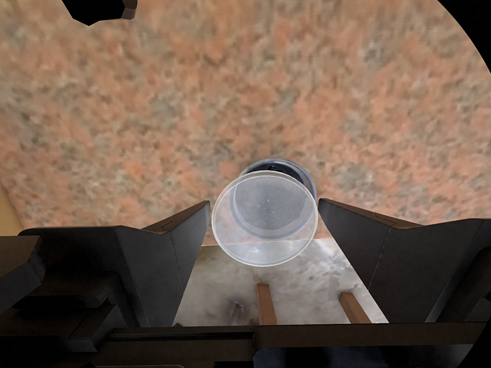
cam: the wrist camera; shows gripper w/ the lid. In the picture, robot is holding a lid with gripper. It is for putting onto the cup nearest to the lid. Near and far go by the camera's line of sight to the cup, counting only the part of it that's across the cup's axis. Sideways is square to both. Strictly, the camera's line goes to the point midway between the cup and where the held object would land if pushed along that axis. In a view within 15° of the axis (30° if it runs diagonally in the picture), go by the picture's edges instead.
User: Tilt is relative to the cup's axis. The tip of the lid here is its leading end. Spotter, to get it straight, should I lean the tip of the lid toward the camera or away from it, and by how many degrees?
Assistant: Away from the camera, 3°

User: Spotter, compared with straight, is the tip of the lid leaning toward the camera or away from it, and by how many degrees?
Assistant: Toward the camera, 3°

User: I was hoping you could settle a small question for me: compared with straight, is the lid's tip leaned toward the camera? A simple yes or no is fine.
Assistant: Yes

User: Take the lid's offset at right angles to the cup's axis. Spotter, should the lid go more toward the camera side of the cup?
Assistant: Yes

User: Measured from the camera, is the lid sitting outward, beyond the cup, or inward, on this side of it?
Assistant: Outward

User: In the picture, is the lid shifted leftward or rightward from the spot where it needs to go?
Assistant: It's shifted leftward.

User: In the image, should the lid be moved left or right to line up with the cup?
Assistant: Right
